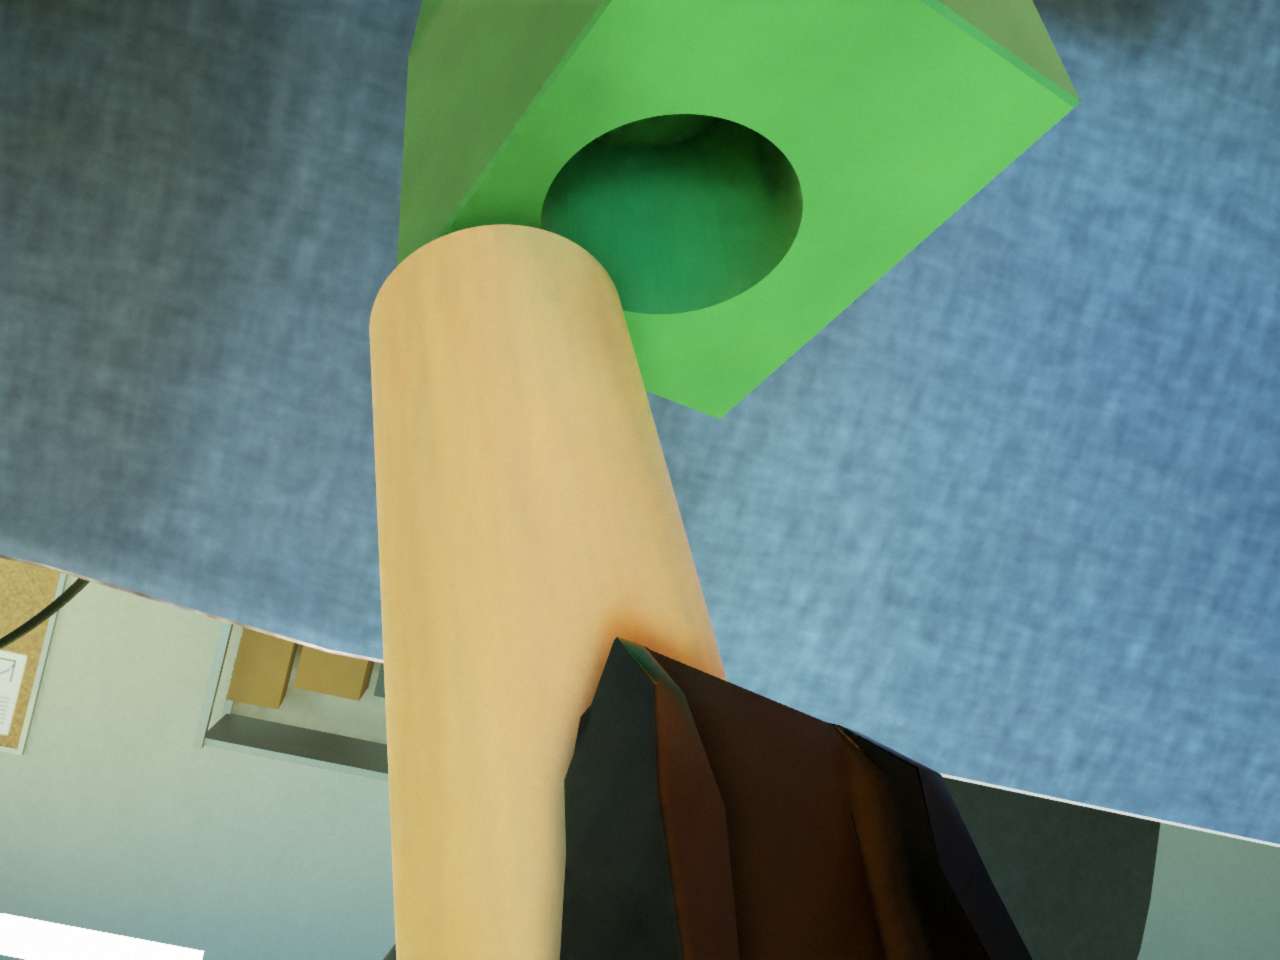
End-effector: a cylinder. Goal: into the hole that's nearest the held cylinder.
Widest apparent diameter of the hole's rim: 263 px
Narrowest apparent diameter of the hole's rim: 197 px

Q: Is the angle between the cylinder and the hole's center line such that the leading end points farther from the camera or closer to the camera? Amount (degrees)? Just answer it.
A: Farther, 8°
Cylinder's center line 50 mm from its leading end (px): [556, 690]
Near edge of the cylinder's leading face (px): [480, 225]
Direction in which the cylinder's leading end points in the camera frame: [-0.19, -0.72, 0.67]

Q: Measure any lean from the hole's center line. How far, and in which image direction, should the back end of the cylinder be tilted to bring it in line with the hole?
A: 6° to the left

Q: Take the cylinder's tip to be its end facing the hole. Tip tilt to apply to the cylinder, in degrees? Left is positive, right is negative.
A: -6°
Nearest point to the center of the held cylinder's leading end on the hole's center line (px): [678, 267]

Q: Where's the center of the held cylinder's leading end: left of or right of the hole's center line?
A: Left

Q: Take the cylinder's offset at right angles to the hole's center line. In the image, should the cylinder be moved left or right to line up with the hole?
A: Right
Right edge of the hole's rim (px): [802, 214]
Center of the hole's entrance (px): [672, 223]
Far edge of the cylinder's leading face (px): [513, 419]
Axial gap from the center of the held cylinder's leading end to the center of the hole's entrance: 7 mm
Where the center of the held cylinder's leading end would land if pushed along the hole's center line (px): [497, 286]
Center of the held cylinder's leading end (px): [498, 330]

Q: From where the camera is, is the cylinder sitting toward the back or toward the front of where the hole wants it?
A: back
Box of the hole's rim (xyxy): [540, 113, 802, 314]
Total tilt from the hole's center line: 10°
